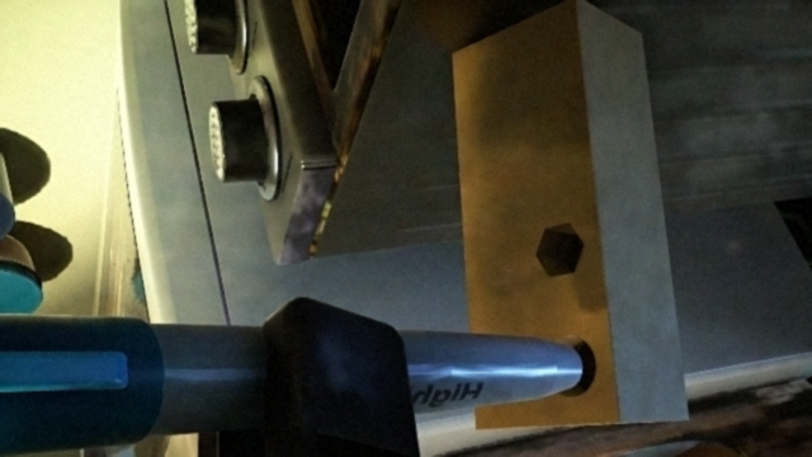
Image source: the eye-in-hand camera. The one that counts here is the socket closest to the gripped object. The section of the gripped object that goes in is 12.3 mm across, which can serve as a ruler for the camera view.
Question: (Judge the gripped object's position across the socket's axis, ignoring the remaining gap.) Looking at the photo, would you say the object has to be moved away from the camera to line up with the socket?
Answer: Yes
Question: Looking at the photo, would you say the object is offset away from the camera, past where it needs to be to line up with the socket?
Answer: No
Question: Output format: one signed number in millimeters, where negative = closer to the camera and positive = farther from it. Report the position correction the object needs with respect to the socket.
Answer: 7.2
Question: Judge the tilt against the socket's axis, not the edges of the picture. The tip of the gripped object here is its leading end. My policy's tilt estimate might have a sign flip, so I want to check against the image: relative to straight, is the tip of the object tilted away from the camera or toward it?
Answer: The tip is tilted away from the camera.
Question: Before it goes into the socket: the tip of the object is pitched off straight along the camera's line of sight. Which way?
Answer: Away from the lens
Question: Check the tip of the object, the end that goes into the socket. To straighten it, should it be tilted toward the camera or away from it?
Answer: Toward the camera
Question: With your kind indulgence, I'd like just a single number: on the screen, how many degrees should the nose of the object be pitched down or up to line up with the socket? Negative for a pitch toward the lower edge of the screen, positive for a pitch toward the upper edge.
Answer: -2°
